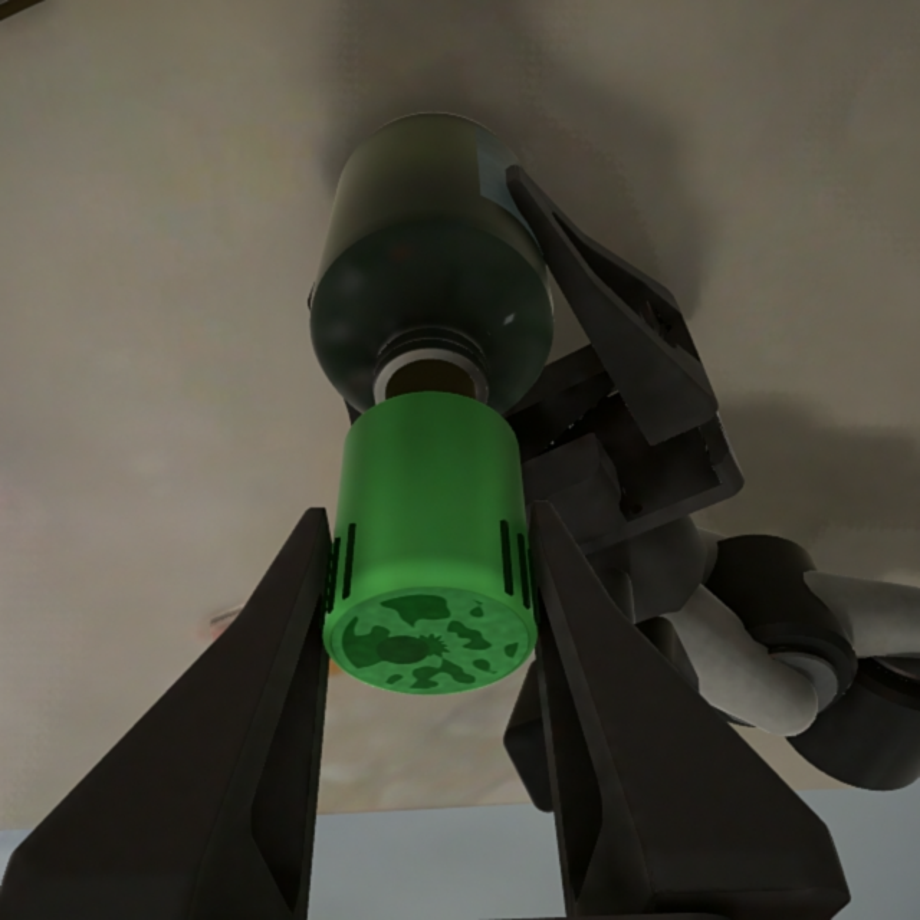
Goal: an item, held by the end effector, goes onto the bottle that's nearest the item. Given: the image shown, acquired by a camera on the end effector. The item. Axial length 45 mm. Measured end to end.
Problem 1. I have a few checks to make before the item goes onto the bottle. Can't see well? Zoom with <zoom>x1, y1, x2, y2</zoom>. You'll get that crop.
<zoom>80, 220, 570, 710</zoom>
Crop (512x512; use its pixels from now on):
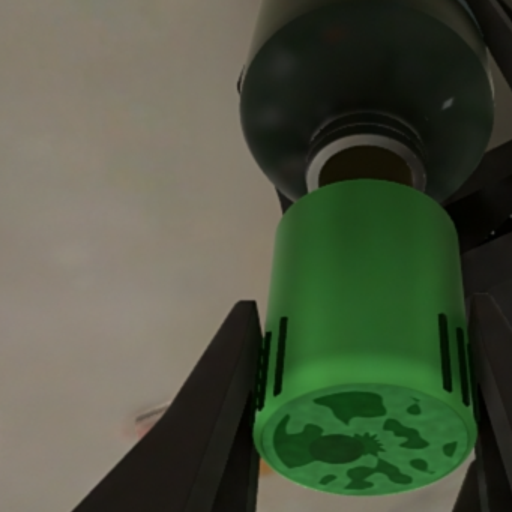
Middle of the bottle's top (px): (366, 187)
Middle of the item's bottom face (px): (366, 246)
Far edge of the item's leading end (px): (365, 306)
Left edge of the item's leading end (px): (274, 245)
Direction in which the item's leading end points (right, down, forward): [-0.02, -0.72, 0.70]
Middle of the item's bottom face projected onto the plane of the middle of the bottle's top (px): (367, 194)
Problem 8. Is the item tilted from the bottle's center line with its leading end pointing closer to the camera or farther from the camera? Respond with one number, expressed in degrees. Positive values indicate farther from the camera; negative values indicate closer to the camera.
-5
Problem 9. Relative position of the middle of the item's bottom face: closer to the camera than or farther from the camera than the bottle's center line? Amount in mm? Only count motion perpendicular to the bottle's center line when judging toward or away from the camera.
Farther, 2 mm
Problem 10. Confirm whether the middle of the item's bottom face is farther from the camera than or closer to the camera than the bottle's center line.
Farther
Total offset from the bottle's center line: 2 mm
